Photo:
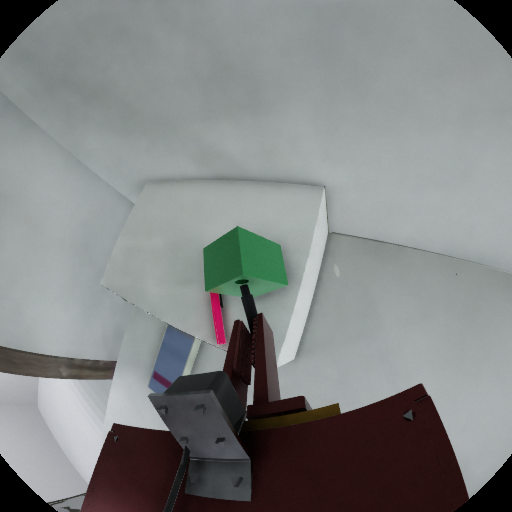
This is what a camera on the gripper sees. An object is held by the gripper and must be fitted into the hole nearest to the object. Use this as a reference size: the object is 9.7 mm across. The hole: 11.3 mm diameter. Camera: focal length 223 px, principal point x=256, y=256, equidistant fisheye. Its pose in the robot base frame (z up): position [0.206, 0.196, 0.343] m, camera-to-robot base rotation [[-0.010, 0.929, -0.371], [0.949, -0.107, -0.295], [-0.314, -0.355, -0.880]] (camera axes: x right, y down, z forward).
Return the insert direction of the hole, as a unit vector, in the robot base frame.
[-0.99, -0.15, 0.00]
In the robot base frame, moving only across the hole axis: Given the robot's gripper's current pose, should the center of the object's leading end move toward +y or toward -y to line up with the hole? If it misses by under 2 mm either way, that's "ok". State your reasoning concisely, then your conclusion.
Move to the right ≈ -1.2 mm, along [-0.14, 0.93, -0.34]
Move further from the camera ≈ -2.0 mm, along [0.05, -0.33, -0.94]
y: -1.2 × 0.93 + -2.0 × -0.33 = -0.5 mm
Answer: ok
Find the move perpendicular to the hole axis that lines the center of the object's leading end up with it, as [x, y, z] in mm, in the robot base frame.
[0.1, -0.4, 2.3]
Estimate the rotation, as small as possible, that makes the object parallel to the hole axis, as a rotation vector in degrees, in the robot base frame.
[0, -1, -8]
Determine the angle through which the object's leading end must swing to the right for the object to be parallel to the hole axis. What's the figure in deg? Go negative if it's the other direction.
8
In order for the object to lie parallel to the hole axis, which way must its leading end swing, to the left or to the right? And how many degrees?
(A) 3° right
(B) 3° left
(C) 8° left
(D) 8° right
D
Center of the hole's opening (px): x=241, y=281
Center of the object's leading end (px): x=243, y=286
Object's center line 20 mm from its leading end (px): x=250, y=309
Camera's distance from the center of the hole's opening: 17.9 cm
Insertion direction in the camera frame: [-0.13, -0.90, 0.41]
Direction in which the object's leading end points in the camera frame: [-0.27, -0.87, 0.42]
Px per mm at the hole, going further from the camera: 0.4
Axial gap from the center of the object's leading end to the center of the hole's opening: 3.1 mm
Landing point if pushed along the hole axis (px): x=243, y=282
